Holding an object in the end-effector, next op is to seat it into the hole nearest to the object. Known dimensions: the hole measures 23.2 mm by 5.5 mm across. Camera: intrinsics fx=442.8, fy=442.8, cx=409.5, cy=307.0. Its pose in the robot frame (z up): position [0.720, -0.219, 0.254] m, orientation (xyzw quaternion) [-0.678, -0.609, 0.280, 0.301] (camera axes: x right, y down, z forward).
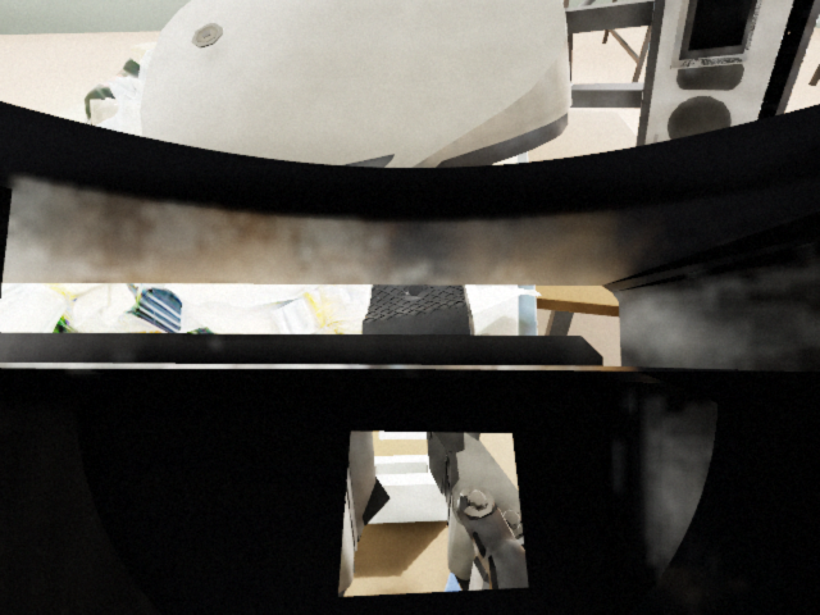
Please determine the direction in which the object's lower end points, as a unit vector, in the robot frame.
[0.24, -0.03, -0.97]
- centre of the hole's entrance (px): (401, 468)

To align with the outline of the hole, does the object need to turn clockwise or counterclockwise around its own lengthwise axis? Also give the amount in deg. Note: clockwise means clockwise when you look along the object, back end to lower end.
1° counterclockwise

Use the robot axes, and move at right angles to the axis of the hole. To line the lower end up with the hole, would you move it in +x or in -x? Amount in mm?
5.0 mm -x

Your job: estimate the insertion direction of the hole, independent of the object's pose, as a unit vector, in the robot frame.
[0.00, 0.00, -1.00]

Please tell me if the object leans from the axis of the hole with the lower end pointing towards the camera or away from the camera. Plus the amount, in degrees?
14° towards

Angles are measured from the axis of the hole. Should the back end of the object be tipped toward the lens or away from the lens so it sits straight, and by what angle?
Toward the lens, 14°
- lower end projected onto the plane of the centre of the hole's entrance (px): (405, 478)

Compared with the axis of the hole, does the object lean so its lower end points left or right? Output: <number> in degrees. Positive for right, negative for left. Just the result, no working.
-1
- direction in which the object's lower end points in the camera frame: [0.01, 0.89, 0.46]
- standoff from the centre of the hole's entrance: 31.8 mm
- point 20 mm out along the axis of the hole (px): (400, 443)

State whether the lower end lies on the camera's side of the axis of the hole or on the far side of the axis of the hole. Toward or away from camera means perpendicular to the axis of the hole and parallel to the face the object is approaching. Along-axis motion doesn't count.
camera's side

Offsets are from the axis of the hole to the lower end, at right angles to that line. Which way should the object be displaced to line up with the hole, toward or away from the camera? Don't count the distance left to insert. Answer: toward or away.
away
